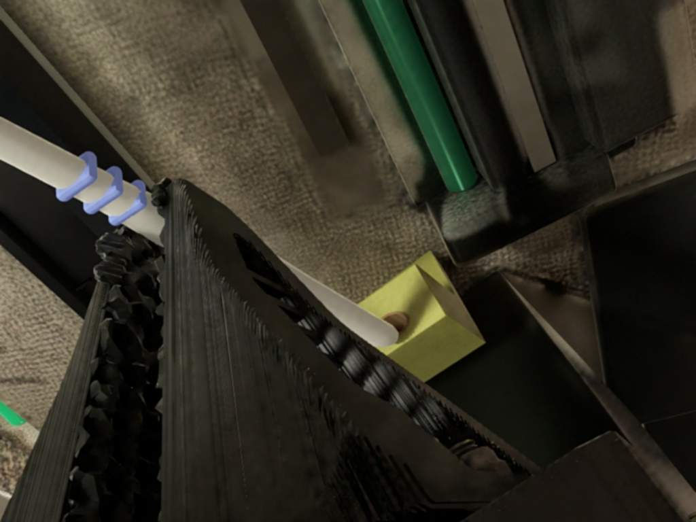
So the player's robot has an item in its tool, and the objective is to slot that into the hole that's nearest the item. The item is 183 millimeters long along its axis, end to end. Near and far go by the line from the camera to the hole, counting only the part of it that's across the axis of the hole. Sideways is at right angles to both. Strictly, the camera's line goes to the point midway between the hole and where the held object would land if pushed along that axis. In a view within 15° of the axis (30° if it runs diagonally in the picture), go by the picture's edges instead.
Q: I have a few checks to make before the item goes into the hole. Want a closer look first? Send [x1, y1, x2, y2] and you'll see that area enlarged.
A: [340, 290, 440, 390]
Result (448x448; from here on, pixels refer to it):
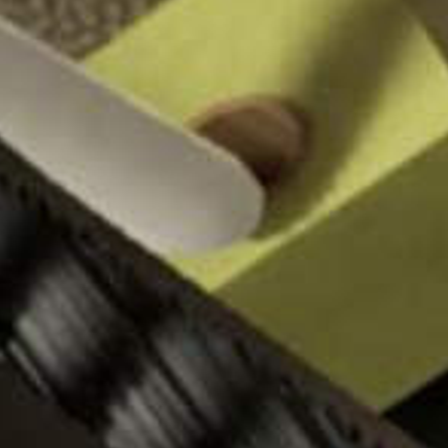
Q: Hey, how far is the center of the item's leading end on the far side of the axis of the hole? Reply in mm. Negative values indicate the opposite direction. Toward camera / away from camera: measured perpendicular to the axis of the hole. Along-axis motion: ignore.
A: -3.9
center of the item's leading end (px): (233, 226)
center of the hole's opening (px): (231, 157)
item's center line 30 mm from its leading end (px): (30, 122)
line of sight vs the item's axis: 28°
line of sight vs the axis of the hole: 28°
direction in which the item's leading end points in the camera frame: [0.48, 0.33, 0.81]
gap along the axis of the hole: 2.6 mm
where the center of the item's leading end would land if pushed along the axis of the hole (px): (248, 234)
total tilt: 1°
